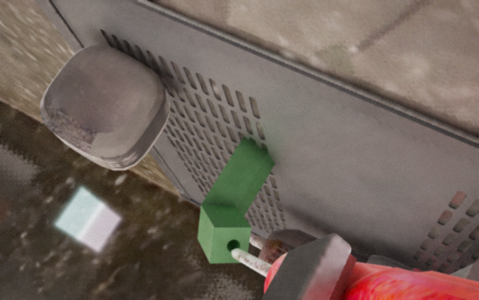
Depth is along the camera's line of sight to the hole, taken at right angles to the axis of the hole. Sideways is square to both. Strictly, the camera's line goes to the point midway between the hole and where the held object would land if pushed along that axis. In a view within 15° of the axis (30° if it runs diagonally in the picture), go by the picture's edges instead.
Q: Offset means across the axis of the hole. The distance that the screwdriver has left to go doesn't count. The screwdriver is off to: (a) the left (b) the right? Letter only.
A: a
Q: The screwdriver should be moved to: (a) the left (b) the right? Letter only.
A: b
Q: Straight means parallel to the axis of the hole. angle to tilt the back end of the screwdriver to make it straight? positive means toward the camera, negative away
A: -18°
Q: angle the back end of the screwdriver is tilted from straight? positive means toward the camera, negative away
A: +18°
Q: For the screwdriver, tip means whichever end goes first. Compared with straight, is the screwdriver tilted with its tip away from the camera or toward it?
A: It's tilted with its tip away from the camera.
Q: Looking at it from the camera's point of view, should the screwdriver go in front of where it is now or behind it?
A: front
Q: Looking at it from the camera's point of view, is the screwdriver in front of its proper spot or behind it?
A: behind
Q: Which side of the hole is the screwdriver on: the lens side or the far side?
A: the far side
